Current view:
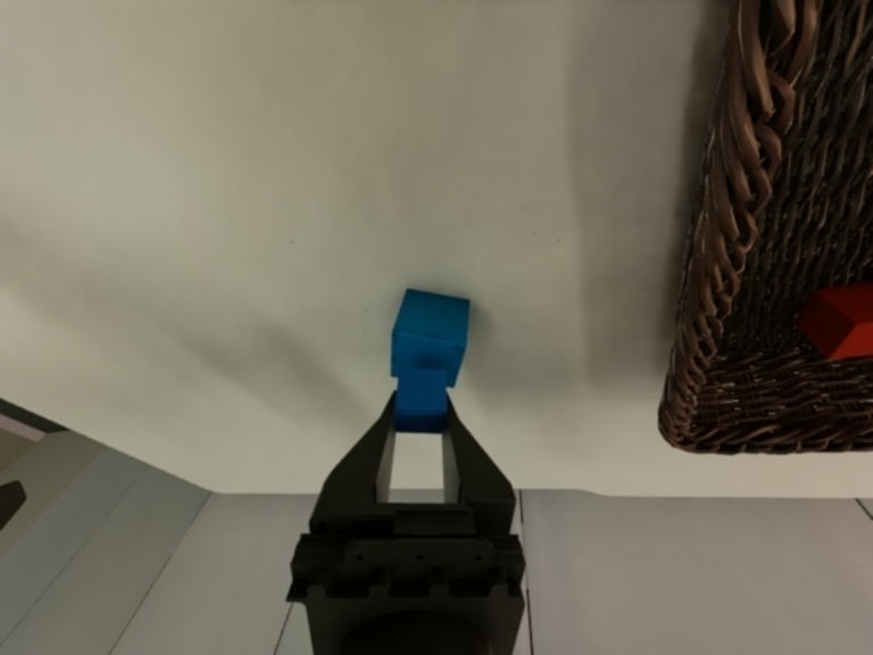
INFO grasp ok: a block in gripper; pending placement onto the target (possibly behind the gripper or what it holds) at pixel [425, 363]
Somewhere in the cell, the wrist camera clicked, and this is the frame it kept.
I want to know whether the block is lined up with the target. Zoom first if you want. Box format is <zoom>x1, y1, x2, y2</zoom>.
<zoom>350, 300, 490, 440</zoom>
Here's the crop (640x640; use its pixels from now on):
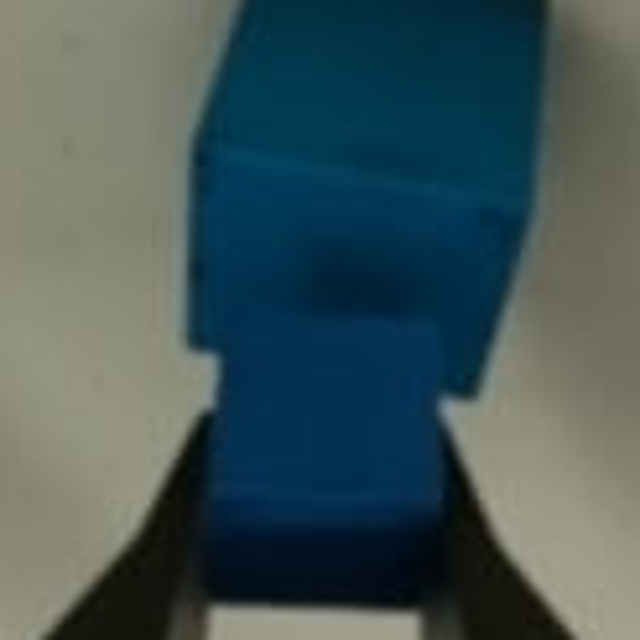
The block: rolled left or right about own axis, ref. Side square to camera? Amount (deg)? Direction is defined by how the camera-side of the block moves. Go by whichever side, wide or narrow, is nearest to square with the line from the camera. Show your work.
Across its leading end, its midline runs from (222, 369) to (425, 379)
Square to the camera, that would run from (222, 372) to (426, 377)
So it's rolled about 2° right
Final answer: 2 deg right
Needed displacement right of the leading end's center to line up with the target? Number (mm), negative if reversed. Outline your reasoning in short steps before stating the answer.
Leading end at (324, 374), target at (344, 287)
Gap along the axis ≈ 18.1 mm
Pushed straight on, it lands at (344, 278)
Its miss has a component of 1.8 px left
Scale that way ≈ 6.49 px/mm
Offset = 1.8 / 6.49 = 0.3 mm
Final answer: 0.3
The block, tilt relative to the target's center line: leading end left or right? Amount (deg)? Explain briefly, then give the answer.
Leading end at (324, 374)
20 mm back along its center line: (320, 499)
If it were straight, that would be at (299, 497)
The difference has a component of 20.8 px right
At about 7.5 px/mm, that's 20.8 / 7.5 = 2.8 mm
Its tail end leans asin(2.8 / 20) = 8° that way, so its leading end points left
Final answer: 8 deg left
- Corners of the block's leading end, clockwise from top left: (223, 305), (437, 317), (414, 436), (221, 427)
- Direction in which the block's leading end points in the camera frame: [-0.01, -0.69, 0.72]
